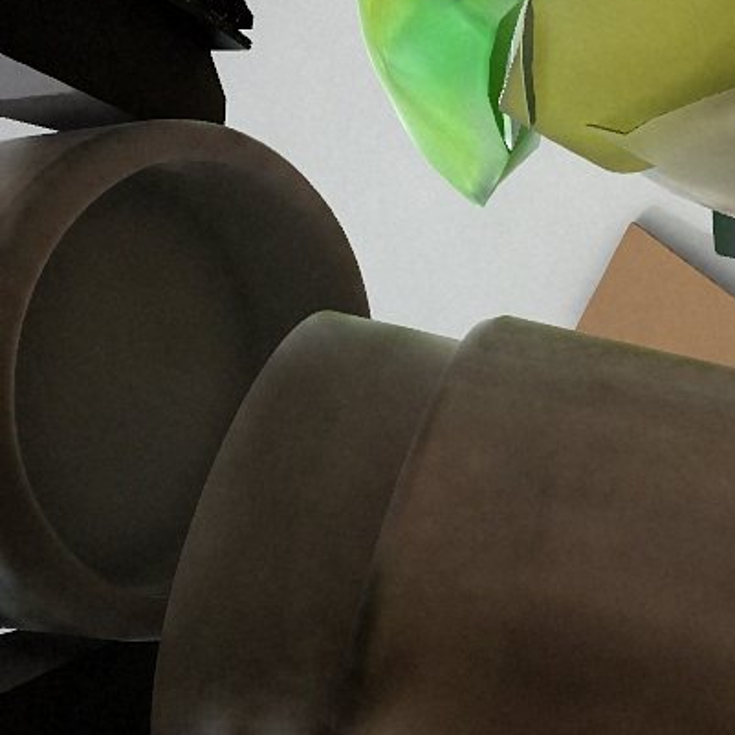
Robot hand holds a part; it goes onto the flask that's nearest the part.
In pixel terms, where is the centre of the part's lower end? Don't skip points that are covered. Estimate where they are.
(212, 372)
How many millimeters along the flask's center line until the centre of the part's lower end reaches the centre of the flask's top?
14.7 mm
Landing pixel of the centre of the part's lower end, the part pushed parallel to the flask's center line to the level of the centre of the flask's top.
(329, 399)
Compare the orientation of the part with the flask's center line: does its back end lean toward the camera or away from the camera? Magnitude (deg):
away, 27 degrees
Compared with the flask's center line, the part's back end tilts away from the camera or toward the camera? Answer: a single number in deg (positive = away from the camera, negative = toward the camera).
27
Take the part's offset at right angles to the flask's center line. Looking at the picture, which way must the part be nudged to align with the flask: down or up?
Down
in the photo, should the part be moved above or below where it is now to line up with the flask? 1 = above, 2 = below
2
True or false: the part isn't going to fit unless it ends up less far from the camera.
True
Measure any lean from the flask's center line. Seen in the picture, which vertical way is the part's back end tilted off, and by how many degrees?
Down, 8°
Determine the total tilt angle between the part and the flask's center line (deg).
28 degrees
